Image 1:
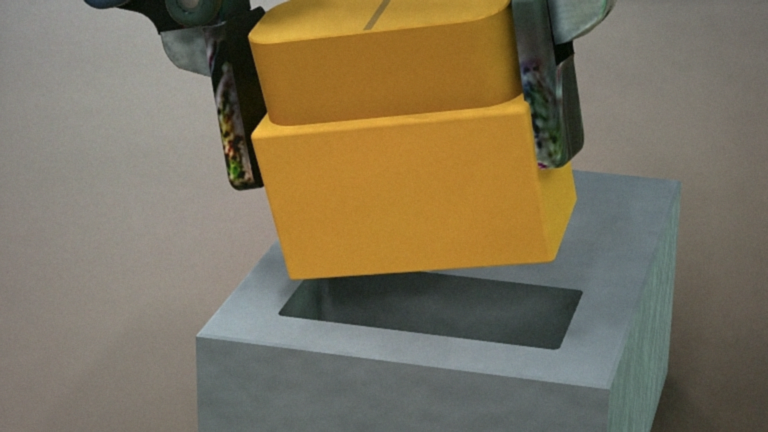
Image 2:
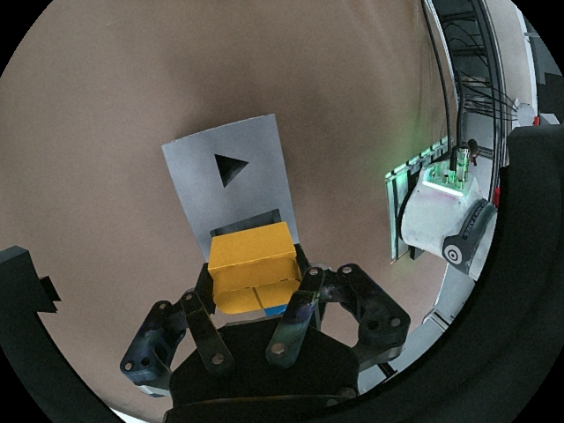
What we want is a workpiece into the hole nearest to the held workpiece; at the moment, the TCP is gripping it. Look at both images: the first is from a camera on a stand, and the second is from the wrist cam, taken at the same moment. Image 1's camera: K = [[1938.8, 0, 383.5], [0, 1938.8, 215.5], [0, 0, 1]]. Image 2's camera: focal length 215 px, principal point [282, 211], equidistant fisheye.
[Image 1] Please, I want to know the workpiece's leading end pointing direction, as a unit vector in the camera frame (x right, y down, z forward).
[0.21, 0.89, 0.42]
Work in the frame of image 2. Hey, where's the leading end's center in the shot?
[252, 243]
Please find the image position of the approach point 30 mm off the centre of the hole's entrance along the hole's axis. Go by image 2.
[256, 253]
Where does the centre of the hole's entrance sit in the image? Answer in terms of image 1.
[432, 302]
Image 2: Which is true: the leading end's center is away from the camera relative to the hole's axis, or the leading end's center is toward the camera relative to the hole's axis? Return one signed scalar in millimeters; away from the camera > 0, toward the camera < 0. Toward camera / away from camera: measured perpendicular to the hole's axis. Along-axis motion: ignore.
-1
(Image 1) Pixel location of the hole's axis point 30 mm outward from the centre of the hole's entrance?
[435, 181]
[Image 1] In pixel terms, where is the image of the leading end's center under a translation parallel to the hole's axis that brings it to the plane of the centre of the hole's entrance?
[432, 301]
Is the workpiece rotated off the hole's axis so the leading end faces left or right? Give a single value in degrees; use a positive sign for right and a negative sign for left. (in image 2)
12.1
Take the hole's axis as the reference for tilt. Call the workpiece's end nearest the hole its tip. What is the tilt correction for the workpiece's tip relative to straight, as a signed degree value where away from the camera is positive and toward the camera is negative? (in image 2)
+5.6°
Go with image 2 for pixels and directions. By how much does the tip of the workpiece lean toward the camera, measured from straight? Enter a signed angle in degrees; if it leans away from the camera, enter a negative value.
5.6°
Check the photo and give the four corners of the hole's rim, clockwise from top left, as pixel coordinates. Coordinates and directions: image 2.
[209, 231], [278, 208], [285, 238], [221, 261]
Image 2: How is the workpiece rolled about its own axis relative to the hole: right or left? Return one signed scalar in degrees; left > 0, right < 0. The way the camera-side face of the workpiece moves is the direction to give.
-0.4
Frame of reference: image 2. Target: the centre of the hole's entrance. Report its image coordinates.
[249, 235]
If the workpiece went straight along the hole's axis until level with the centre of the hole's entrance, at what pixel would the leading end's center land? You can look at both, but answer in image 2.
[248, 235]
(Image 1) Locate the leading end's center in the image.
[434, 238]
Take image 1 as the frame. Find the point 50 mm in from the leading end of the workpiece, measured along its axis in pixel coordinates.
[388, 36]
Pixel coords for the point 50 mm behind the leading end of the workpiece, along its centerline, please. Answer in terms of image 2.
[257, 290]
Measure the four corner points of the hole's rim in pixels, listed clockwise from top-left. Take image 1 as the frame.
[318, 259], [583, 290], [558, 350], [276, 315]
